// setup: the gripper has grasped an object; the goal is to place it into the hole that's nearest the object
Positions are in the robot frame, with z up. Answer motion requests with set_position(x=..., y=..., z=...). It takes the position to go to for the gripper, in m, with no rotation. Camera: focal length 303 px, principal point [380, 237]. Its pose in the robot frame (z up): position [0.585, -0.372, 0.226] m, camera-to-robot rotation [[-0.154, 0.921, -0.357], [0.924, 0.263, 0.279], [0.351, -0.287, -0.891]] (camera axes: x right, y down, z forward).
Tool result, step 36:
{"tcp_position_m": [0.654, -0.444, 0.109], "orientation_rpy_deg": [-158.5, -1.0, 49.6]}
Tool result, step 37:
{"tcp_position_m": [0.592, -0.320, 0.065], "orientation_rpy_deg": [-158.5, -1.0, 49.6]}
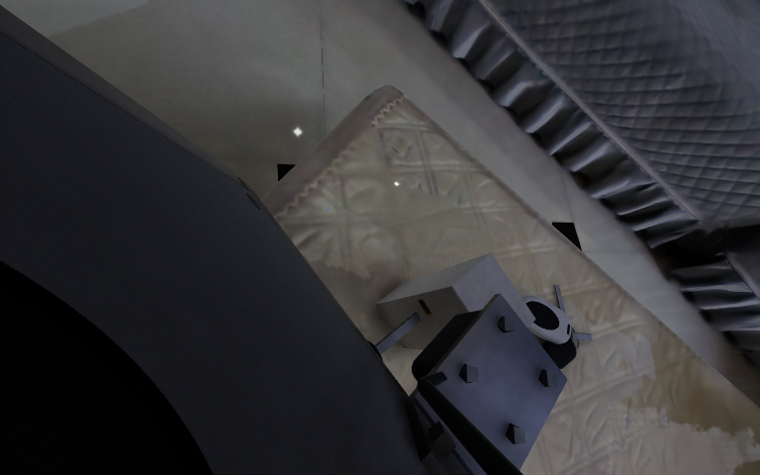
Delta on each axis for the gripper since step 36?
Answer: [-0.062, 0.124, -0.044]
